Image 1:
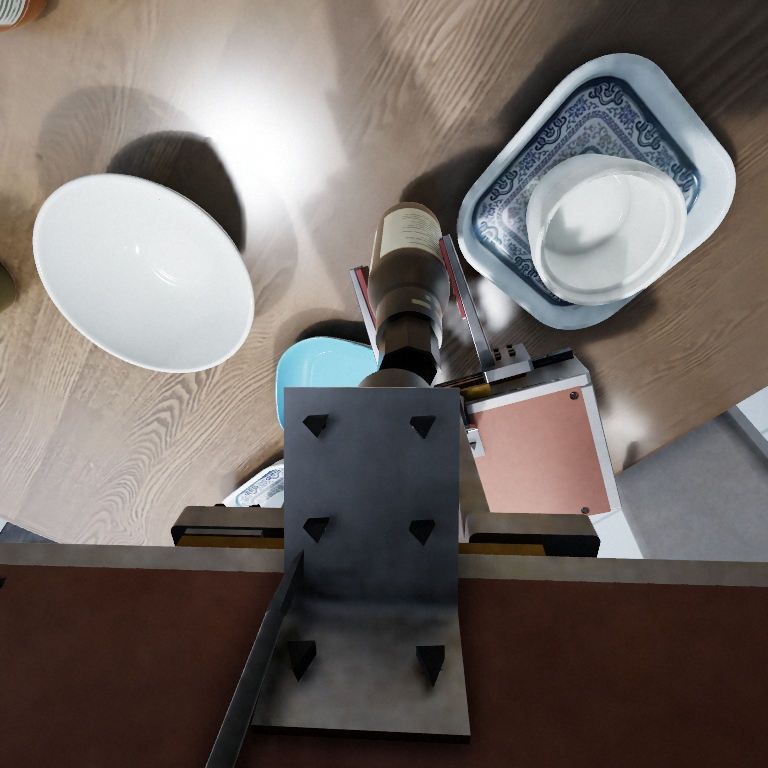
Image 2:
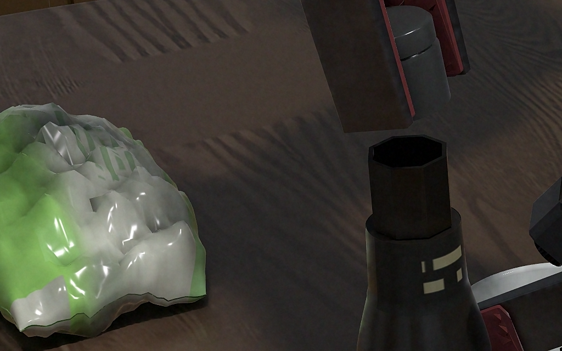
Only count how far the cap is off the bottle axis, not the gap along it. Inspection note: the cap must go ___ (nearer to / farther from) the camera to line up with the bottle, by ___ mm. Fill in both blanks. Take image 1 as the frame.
Nearer to, 2 mm
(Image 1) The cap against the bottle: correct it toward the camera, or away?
toward the camera
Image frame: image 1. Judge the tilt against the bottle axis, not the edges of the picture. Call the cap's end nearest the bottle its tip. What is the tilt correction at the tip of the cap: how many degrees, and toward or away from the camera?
8° toward the camera
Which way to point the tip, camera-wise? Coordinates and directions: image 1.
Toward the camera.
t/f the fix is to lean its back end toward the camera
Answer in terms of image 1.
false
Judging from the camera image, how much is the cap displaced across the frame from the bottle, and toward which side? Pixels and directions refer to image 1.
6 mm toward the left
